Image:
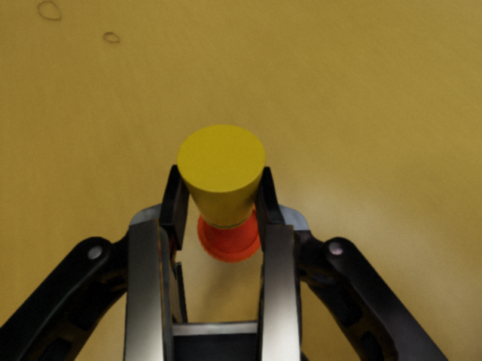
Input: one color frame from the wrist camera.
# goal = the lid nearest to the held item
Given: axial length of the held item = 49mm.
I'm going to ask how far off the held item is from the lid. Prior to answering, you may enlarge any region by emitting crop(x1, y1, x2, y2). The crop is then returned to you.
crop(150, 130, 290, 270)
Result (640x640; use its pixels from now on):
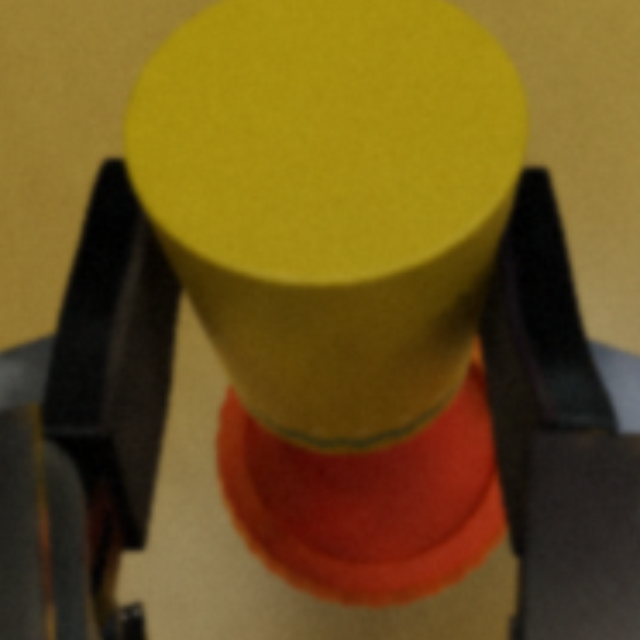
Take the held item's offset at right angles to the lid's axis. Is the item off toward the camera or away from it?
away
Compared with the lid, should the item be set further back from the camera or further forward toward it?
Further forward
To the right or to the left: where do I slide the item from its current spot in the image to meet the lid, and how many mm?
To the right, 2.6 mm
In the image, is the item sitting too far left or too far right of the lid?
Left
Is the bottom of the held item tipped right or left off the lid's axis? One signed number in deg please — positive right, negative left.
0
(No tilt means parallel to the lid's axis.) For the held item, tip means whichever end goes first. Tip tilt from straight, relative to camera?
7° toward the camera.
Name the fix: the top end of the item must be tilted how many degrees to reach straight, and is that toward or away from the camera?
7 degrees toward the camera
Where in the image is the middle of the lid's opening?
(373, 431)
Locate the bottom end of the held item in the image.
(349, 340)
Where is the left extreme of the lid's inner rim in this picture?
(245, 441)
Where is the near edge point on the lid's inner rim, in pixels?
(382, 561)
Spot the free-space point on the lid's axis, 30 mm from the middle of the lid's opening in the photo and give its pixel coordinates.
(370, 362)
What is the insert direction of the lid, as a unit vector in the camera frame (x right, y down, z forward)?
[-0.02, 0.46, 0.89]
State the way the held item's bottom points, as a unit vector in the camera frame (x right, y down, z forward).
[0.00, 0.57, 0.82]
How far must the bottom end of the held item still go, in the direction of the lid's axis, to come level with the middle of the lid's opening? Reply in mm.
20.3 mm
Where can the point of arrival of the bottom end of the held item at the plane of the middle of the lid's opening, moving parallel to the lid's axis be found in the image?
(353, 388)
